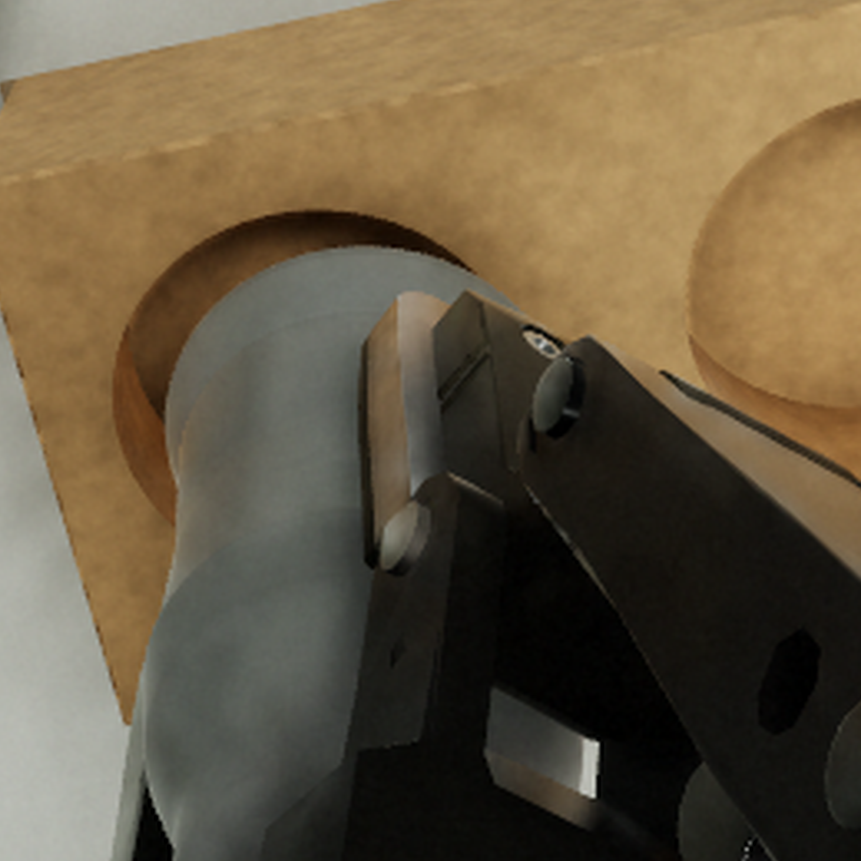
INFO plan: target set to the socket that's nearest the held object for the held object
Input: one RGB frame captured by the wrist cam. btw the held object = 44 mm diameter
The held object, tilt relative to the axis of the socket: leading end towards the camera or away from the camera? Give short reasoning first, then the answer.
Leading end at (366, 422)
30 mm back along its center line: (363, 597)
If it were straight, that would be at (372, 582)
The difference has a component of 15.8 px away from the camera
At about 9.17 px/mm, that's 15.8 / 9.17 = 1.7 mm
Its tail end leans asin(1.7 / 30) = 3° that way, so its leading end points towards the camera
=> towards
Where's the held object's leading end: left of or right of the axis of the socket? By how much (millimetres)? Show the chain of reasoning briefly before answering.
Leading end at (366, 422), socket at (319, 402)
Gap along the axis ≈ 4.2 mm
Pushed straight in, it lands at (366, 403)
Its miss has a component of 46.6 px right
Scale that way ≈ 8.97 px/mm
Offset = 46.6 / 8.97 = 5.2 mm
=> 5.2 mm right
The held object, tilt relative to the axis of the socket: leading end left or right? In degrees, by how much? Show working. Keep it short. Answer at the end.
Leading end at (366, 422)
30 mm back along its center line: (363, 597)
If it were straight, that would be at (372, 582)
The difference has a component of 8.3 px left
At about 10.65 px/mm, that's 8.3 / 10.65 = 0.8 mm
Its tail end leans asin(0.8 / 30) = 2° that way, so its leading end points right
=> 2 degrees right
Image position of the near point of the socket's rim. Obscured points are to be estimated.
(317, 209)
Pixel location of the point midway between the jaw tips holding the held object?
(366, 517)
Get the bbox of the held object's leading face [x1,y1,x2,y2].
[167, 243, 568, 587]
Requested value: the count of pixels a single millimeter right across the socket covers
9.0
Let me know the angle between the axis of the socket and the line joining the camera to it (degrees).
29
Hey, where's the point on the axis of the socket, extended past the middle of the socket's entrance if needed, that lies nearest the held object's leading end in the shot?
(319, 421)
